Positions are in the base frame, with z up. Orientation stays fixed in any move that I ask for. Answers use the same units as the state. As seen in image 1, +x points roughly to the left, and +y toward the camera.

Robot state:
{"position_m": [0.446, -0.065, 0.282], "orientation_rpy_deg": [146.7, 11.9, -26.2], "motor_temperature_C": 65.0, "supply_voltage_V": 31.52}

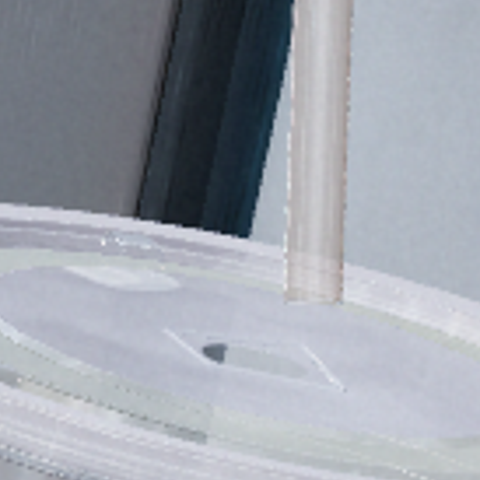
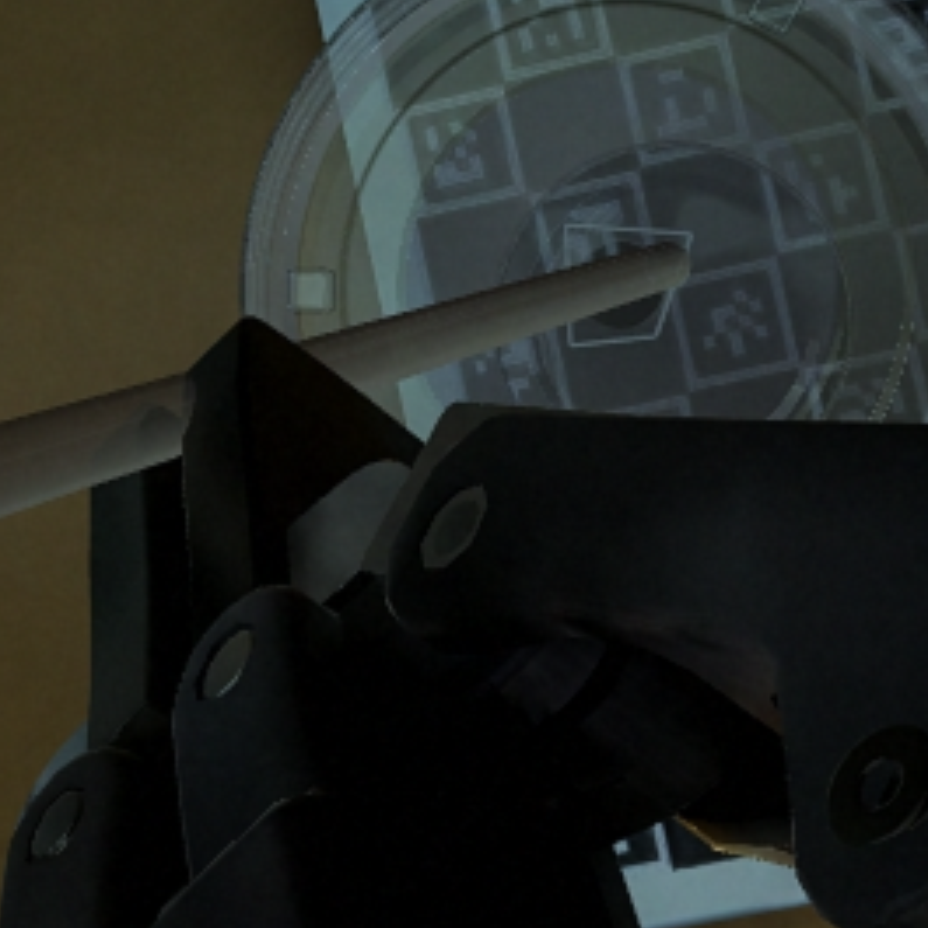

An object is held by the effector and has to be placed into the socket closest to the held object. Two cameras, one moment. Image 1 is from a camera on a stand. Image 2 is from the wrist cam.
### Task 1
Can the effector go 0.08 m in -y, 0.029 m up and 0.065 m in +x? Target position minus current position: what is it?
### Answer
[0.065, -0.080, 0.029]
